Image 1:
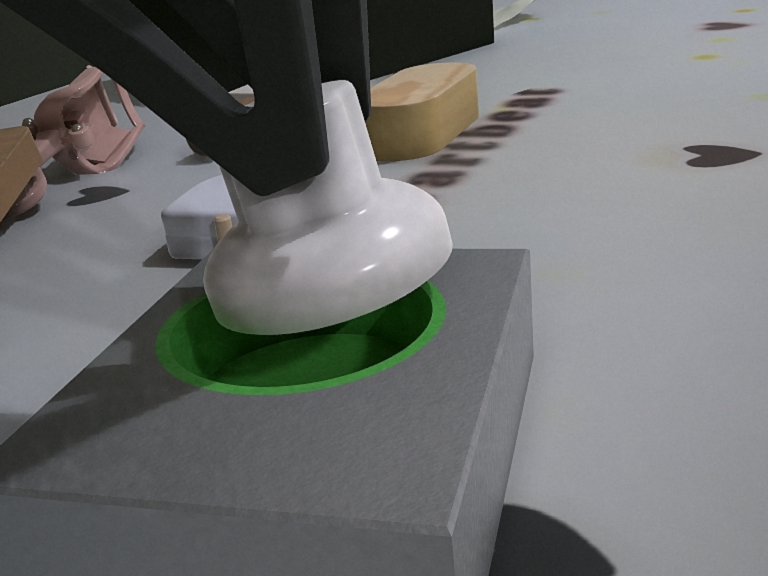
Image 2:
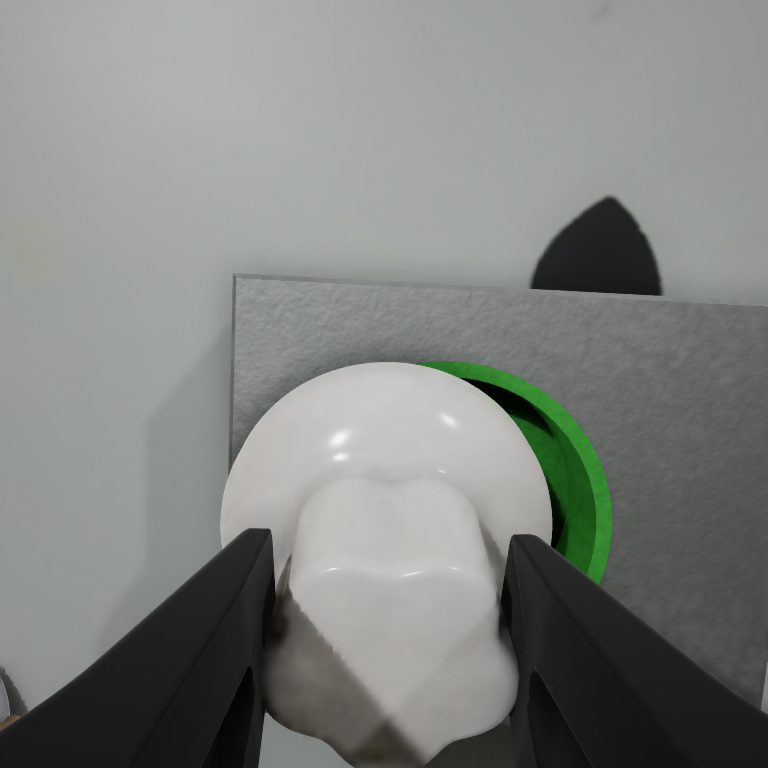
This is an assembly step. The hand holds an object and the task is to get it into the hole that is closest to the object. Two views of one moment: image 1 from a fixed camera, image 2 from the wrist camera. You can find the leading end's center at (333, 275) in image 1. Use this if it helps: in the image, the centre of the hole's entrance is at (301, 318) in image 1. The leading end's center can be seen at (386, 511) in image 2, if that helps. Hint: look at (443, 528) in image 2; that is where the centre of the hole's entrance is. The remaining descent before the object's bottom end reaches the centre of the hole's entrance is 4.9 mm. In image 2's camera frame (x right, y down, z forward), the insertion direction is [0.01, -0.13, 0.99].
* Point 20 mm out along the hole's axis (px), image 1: (286, 223)
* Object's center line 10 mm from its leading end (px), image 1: (318, 230)
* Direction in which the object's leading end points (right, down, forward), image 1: [0.26, 0.89, 0.38]
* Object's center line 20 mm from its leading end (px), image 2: (387, 585)
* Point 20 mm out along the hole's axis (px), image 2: (455, 579)
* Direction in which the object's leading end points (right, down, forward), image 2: [-0.01, -0.29, 0.96]
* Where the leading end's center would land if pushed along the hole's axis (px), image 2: (386, 501)
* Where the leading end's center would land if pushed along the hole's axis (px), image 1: (336, 297)
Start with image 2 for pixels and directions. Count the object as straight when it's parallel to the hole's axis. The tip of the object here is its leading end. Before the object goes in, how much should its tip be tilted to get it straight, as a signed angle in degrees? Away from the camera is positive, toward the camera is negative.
+10°
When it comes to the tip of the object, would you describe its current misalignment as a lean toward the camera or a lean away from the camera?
Toward
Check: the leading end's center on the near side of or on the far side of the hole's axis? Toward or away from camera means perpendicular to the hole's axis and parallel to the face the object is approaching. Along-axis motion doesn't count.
Near side
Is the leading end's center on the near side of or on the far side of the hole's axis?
Near side
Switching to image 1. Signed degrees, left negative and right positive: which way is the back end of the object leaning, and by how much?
-9°
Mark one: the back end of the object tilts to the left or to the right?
left
